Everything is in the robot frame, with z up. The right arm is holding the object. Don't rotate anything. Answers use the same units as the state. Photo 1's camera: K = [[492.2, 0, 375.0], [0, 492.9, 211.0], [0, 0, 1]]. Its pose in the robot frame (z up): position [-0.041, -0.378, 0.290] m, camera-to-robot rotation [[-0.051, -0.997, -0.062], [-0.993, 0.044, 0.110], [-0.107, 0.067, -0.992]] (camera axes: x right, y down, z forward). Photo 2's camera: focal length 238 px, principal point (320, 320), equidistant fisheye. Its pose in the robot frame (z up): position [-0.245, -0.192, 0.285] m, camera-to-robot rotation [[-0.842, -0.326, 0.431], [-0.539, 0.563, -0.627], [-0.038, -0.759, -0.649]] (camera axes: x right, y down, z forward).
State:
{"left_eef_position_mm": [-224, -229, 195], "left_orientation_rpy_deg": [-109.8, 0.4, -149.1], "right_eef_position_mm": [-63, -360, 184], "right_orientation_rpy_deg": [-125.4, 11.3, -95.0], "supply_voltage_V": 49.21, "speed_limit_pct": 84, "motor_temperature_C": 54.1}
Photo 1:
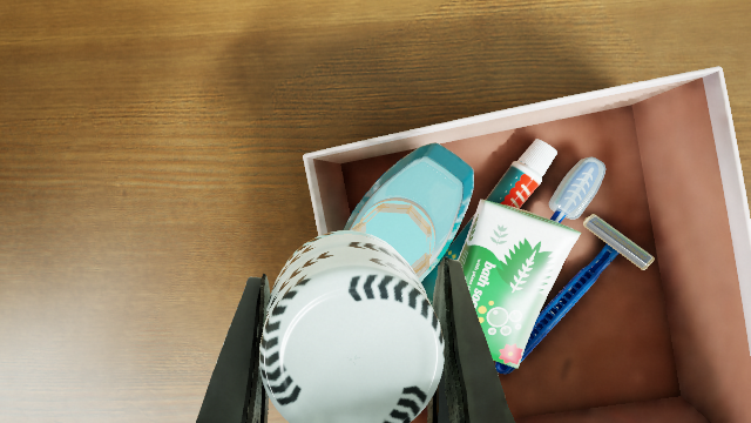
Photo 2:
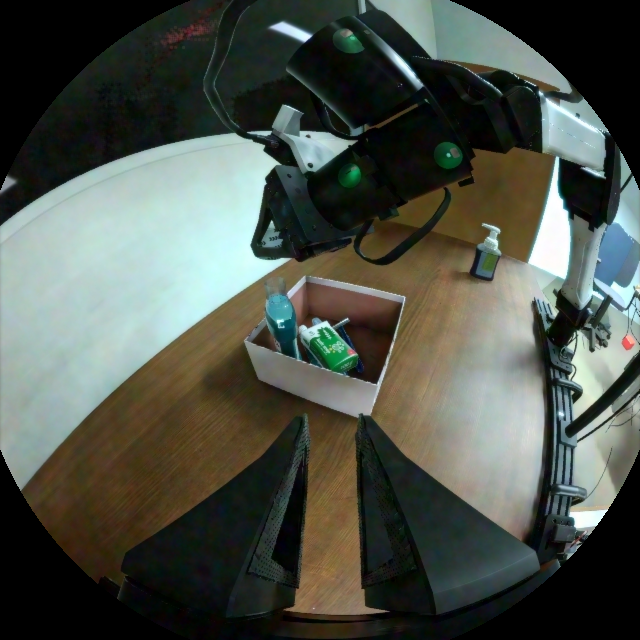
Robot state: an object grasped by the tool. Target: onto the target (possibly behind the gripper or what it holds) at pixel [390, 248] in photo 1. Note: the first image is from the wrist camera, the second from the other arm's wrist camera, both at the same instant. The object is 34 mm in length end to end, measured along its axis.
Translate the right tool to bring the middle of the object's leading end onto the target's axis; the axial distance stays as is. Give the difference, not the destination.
[6, -7, 0]

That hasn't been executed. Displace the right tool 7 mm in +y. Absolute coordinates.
[-63, -353, 184]
